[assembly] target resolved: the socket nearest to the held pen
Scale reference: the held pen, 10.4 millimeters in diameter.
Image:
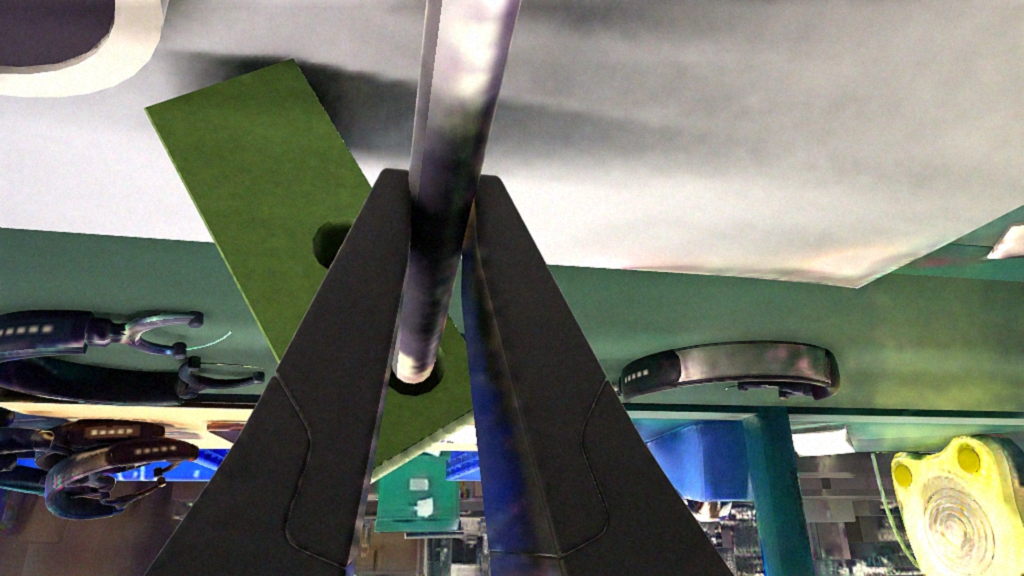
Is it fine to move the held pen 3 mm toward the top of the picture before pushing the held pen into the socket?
No. Tilt the held pen's rear end 5.8° toward the bottom of the picture, pivoting on its leading end. Then make that move, and guide it straight in.
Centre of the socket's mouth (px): (413, 363)
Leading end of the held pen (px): (412, 365)
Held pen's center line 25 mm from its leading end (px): (419, 323)
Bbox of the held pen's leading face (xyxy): [391, 347, 432, 384]
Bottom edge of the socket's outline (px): (411, 396)
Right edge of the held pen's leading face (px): (432, 366)
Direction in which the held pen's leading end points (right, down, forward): [-0.19, 0.45, 0.87]
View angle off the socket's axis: 14.6°

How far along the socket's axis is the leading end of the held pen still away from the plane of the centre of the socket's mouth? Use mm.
Can't tell exactly from nearly end-on: about 1 to 19 mm. A side view would settle it.
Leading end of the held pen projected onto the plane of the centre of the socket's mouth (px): (410, 373)
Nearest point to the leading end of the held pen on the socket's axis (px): (415, 355)
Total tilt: 5.8°
